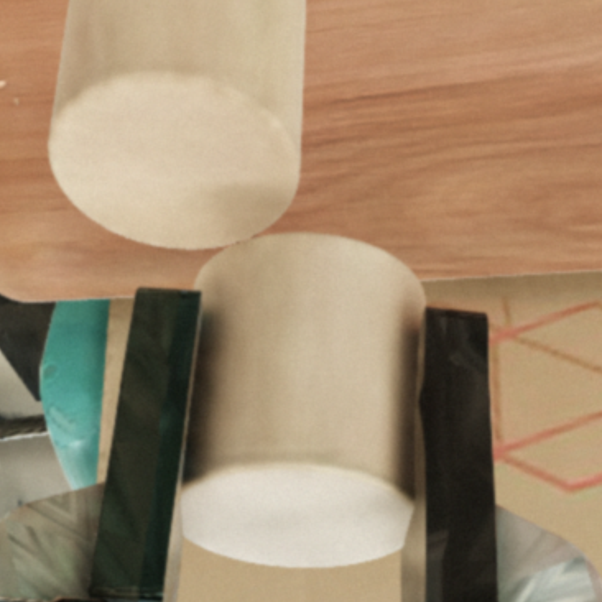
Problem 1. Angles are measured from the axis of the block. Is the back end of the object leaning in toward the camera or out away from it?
away
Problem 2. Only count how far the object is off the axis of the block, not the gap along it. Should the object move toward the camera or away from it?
toward
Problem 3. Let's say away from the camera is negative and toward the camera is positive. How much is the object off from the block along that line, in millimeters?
-7.9 mm
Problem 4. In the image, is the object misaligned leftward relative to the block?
No
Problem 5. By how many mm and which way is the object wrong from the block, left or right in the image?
18.4 mm right
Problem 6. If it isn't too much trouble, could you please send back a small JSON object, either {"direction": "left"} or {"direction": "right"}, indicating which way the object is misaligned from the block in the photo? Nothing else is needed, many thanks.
{"direction": "right"}
